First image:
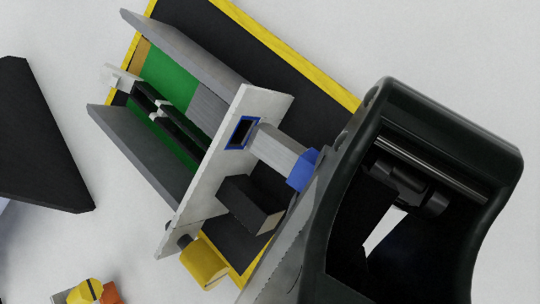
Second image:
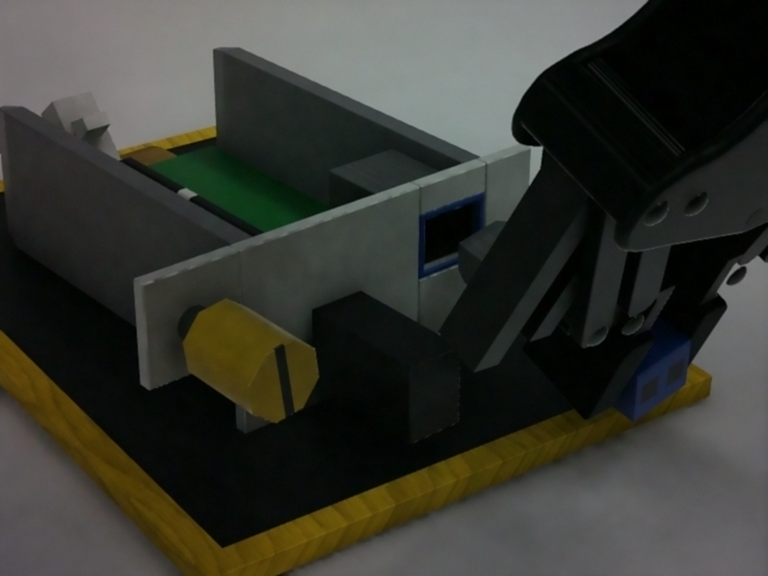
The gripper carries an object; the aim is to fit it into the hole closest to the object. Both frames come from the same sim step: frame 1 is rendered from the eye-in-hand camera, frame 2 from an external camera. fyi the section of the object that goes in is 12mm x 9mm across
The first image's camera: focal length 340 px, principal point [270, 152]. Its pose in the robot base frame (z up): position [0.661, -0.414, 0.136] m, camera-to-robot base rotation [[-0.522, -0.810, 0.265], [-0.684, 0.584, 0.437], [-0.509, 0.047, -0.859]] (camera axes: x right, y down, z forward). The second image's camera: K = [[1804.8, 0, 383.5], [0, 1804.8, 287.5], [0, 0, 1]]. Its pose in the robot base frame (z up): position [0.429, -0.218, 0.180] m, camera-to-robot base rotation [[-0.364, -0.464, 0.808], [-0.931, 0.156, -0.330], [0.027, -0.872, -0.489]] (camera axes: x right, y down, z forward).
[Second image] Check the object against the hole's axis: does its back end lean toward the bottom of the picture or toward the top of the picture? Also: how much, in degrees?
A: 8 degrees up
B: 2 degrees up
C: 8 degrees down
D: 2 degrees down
C
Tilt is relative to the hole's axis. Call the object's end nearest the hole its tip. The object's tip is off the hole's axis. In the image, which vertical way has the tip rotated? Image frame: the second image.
Up
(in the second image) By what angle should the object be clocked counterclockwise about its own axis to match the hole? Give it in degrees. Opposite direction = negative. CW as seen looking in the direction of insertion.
-12
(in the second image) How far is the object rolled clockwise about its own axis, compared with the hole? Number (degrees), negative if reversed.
-12
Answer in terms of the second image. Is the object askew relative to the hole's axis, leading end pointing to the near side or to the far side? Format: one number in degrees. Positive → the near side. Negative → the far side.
+7
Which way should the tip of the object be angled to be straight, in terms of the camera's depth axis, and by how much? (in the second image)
Away from the camera, 7°
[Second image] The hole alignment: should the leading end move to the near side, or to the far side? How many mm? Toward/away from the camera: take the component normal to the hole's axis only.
3.0 mm to the near side
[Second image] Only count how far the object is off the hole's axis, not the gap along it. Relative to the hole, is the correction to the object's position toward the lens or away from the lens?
Toward the lens
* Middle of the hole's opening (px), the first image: [242, 133]
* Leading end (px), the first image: [253, 133]
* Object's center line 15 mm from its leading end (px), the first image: [282, 153]
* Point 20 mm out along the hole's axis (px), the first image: [275, 161]
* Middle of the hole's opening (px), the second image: [452, 235]
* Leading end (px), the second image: [476, 244]
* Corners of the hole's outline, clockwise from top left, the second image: [426, 221], [478, 201], [477, 249], [425, 270]
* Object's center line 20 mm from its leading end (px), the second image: [548, 297]
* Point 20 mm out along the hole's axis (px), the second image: [524, 271]
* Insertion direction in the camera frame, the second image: [-0.65, -0.36, 0.67]
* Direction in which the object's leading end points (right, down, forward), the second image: [-0.65, -0.51, 0.57]
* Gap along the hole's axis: 4.0 mm
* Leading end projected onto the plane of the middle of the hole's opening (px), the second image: [462, 237]
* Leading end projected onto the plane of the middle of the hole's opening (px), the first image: [247, 128]
